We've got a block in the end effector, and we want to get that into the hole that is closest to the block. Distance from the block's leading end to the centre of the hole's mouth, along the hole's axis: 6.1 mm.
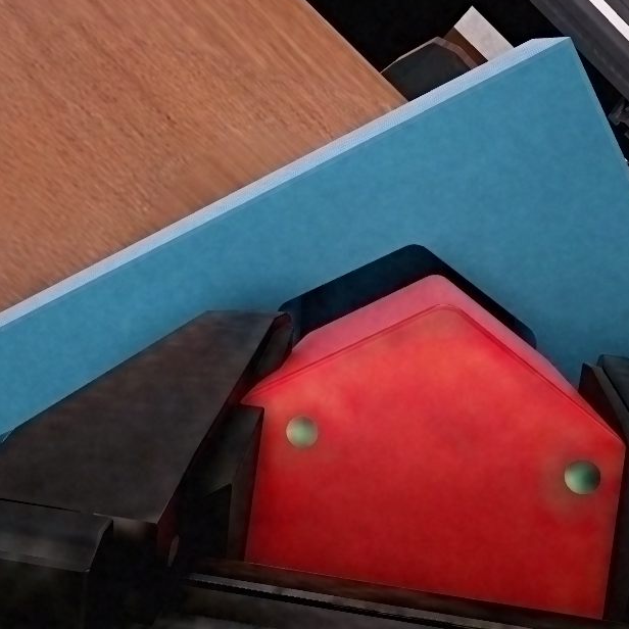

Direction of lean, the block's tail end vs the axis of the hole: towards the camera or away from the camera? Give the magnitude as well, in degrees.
towards, 14°
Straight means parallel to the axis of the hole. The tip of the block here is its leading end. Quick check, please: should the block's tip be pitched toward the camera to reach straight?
Yes
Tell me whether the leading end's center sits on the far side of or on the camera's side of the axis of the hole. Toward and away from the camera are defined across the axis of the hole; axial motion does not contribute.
far side
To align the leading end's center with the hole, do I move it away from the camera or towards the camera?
towards
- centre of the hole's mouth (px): (402, 387)
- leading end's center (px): (422, 421)
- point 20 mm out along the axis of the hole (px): (396, 458)
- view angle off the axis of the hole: 27°
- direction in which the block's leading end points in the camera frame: [0.11, 0.00, 0.99]
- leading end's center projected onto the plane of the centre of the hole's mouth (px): (422, 401)
